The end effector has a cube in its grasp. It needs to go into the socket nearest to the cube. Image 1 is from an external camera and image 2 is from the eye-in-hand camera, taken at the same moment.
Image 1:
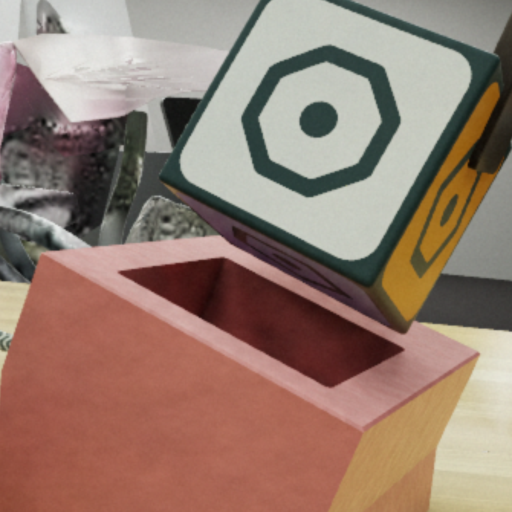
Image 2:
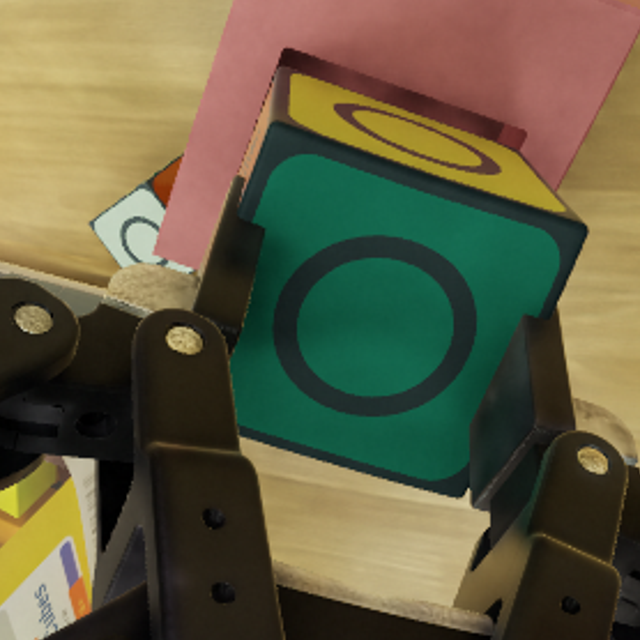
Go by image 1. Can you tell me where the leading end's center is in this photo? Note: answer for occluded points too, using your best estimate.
[287, 261]
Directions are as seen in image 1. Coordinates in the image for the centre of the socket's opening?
[268, 312]
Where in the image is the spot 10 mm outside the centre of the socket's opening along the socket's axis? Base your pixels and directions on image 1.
[284, 274]
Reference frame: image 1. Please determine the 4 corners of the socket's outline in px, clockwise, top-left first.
[114, 271], [223, 256], [407, 349], [329, 389]
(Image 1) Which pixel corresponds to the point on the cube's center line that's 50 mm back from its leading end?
[393, 77]
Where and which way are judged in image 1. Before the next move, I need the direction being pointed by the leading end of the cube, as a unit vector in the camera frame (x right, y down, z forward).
[-0.50, 0.86, -0.05]
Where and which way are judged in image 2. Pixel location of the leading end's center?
[356, 224]
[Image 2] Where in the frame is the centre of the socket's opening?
[364, 191]
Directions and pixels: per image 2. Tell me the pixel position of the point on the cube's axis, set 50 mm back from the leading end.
[373, 316]
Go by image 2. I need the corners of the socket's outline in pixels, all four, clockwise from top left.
[283, 45], [530, 131], [433, 314], [213, 241]
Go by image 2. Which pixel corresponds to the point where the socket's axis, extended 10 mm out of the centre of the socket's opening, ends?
[360, 217]
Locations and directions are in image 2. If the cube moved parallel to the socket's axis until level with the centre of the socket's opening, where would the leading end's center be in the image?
[361, 190]
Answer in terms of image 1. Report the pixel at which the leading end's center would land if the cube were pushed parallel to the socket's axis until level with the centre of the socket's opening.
[266, 311]
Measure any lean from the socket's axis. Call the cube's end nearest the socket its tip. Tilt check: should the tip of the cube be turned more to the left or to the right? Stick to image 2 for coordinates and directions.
right
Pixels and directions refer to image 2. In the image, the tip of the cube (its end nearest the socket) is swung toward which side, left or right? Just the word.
left
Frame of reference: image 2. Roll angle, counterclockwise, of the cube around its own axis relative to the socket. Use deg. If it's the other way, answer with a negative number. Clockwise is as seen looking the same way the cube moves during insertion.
-1
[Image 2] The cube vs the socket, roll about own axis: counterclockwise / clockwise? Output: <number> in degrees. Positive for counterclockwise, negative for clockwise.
-1
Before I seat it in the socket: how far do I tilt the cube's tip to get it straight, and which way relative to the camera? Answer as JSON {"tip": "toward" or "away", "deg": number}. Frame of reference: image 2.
{"tip": "toward", "deg": 19}
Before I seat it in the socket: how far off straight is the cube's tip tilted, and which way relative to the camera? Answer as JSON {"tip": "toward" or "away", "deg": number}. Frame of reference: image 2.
{"tip": "away", "deg": 19}
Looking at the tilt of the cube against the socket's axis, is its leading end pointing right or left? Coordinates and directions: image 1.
left
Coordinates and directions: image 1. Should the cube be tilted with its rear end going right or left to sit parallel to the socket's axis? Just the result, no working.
left
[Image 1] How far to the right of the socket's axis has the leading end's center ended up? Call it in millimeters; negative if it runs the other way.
-0.5
